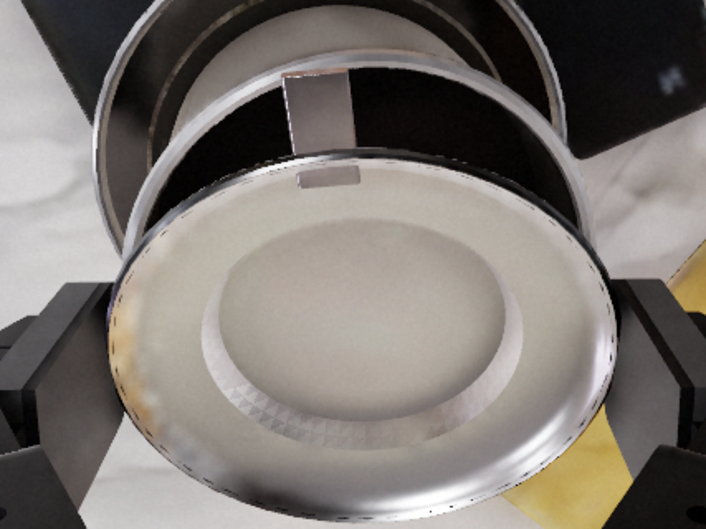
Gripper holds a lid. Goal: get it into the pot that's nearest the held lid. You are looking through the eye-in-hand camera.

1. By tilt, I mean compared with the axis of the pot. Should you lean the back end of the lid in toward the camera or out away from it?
toward
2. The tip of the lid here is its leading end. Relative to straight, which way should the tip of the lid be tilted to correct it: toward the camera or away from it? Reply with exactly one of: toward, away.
away
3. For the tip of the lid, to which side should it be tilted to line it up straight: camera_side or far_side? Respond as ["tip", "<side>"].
["tip", "far_side"]
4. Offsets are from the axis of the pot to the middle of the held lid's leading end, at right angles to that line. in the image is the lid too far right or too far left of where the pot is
too far left
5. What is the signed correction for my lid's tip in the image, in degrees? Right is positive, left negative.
-10°
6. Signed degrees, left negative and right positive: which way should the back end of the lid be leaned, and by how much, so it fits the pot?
+10°
